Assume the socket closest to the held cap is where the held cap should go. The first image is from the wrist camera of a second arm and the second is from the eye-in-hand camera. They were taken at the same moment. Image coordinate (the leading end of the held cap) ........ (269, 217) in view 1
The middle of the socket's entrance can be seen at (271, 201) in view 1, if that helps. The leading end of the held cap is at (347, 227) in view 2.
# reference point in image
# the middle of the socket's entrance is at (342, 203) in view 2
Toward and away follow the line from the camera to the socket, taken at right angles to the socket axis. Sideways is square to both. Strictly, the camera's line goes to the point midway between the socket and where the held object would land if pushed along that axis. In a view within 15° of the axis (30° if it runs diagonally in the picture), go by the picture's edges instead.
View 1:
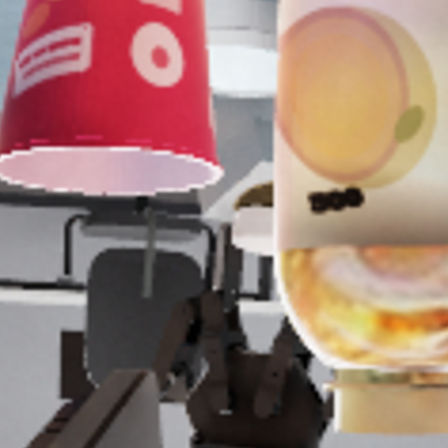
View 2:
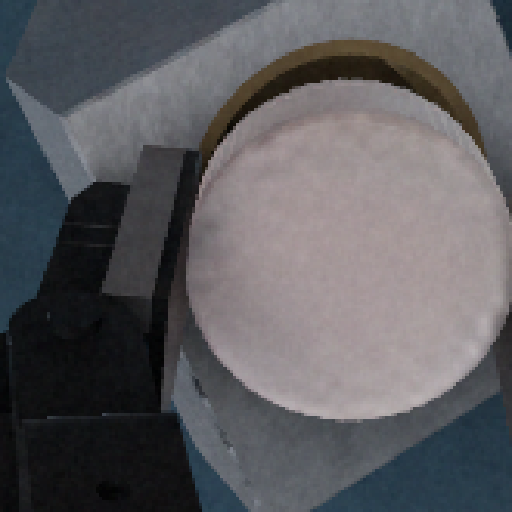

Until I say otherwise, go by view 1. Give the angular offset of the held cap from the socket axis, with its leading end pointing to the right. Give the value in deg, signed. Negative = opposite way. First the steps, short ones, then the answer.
Leading end at (269, 217)
10 mm back along its center line: (266, 234)
If it were straight, that would be at (272, 232)
The difference has a component of 6.1 px to the left
At about 1.77 px/mm, that's 6.1 / 1.77 = 3.4 mm
Its tail end leans asin(3.4 / 10) = 20° that way, so its leading end points to the right
Answer: 20

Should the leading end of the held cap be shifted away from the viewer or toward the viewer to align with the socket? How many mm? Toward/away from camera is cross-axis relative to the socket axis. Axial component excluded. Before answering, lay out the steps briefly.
View 1: leading end at (269, 217), socket at (271, 201)
View 2: leading end at (347, 227), socket at (342, 203)
Let g be the gap along the axis, d the offset away from view 1's camera, and s the offset to the right in view 1
s ≈ -3.0 mm
In view 1 it looks 8.9 mm out along the axis: 0.86 g + 0.52 d = 8.9
In view 2 it looks 2.4 mm across the axis (down is positive): 0.99 d - 0.17 s = 2.4
Solving: g = 9.2 mm, d = 1.9 mm
Answer: 1.9 mm toward

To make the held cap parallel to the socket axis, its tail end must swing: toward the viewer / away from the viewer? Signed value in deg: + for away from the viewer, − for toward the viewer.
-11
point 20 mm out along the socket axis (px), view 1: (277, 231)
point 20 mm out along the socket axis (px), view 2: (410, 242)
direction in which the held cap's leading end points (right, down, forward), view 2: [-0.01, -0.27, 0.96]
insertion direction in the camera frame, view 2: [-0.39, -0.22, 0.89]
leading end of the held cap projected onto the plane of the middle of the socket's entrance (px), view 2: (318, 210)
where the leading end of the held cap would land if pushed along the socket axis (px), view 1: (266, 204)

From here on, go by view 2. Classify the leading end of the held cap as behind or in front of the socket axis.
in front

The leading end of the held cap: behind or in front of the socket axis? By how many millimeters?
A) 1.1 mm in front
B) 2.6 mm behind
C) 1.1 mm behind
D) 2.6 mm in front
D

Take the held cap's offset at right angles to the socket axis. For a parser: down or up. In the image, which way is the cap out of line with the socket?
down

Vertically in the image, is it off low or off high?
Low
